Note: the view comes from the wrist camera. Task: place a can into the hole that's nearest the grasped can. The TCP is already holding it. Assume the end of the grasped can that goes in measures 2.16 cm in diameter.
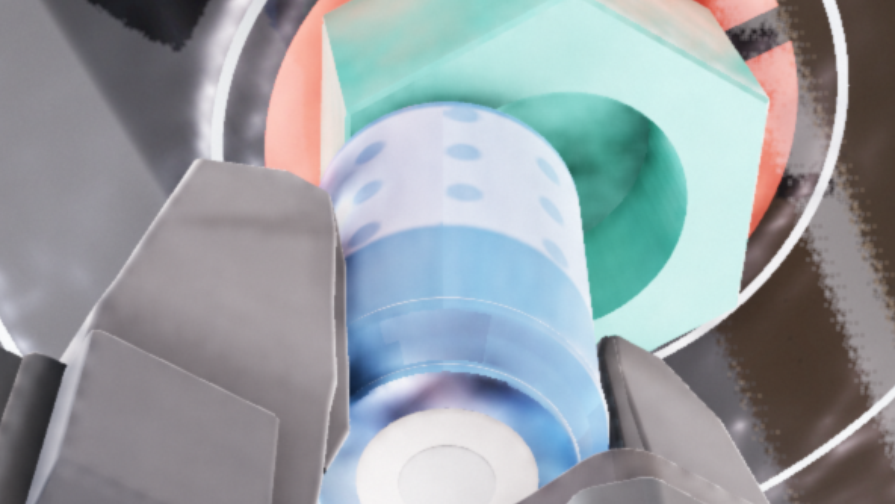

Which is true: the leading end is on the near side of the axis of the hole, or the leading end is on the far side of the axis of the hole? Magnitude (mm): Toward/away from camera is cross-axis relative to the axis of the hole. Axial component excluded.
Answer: Near side, 5.5 mm
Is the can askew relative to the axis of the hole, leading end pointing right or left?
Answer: Right
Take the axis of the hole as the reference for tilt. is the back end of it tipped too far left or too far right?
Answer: left
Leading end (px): (447, 213)
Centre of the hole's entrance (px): (553, 216)
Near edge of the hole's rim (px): (514, 101)
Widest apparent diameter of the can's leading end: 263 px
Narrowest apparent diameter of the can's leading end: 225 px
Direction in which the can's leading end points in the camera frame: [-0.01, -0.54, 0.84]
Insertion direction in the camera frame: [-0.16, -0.52, 0.84]
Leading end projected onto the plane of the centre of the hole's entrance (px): (442, 197)
